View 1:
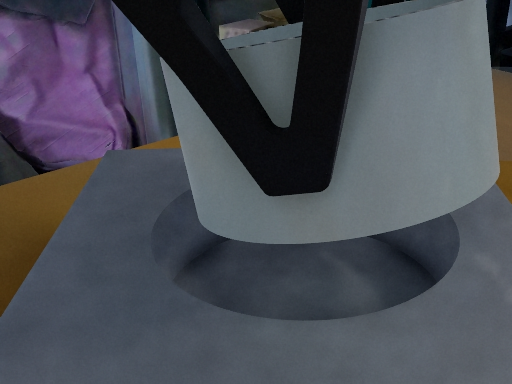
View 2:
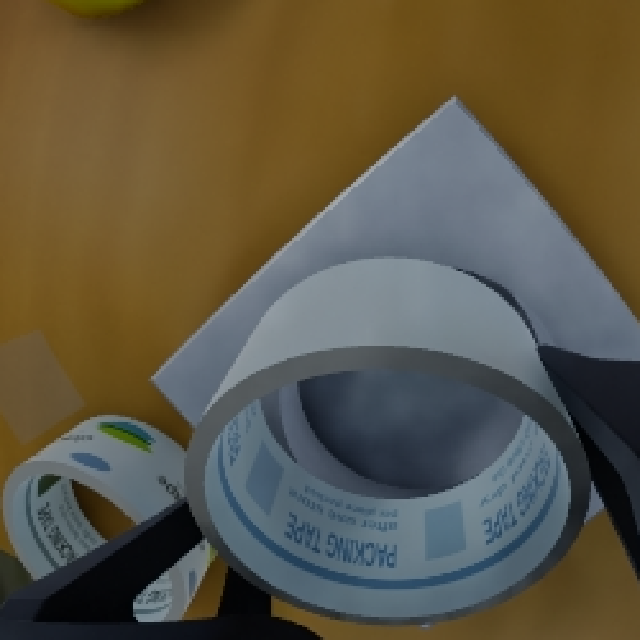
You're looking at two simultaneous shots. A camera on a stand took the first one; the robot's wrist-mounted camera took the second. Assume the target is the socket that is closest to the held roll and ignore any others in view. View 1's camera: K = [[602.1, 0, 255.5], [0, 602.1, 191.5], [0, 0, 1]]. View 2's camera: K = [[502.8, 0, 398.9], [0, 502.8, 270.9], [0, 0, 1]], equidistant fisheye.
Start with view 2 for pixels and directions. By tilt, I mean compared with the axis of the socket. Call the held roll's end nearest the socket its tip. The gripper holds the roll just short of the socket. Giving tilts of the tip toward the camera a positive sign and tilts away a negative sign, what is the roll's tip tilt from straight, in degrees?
+13°
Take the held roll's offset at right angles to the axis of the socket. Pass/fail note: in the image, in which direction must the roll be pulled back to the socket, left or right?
Right
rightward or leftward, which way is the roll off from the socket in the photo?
leftward
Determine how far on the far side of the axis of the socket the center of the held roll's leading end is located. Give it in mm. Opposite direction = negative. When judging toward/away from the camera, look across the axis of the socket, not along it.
-7.5
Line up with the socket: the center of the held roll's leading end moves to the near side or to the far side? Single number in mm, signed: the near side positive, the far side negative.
-7.5
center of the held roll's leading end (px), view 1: [341, 182]
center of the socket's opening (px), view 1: [302, 224]
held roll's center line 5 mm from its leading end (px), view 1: [339, 166]
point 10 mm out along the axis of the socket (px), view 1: [301, 193]
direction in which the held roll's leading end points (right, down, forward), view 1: [0.20, 0.94, 0.29]
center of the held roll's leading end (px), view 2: [392, 403]
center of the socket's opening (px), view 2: [424, 410]
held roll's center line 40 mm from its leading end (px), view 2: [386, 508]
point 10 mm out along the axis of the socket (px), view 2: [425, 424]
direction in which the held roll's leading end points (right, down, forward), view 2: [0.02, -0.34, 0.94]
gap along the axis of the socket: 12.1 mm
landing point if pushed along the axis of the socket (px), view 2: [392, 389]
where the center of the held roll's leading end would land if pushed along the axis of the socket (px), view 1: [340, 219]
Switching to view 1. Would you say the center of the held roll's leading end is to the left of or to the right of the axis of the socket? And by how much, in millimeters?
right, 11.4 mm
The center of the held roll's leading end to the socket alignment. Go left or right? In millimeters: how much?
left, 11.4 mm
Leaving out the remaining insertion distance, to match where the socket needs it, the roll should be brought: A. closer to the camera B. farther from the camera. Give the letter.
A
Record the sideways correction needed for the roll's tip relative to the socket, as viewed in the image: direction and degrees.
Left, 10°
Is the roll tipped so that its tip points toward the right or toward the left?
Its tip points toward the right.
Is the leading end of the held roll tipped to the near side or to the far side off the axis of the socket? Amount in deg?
near side, 9 degrees
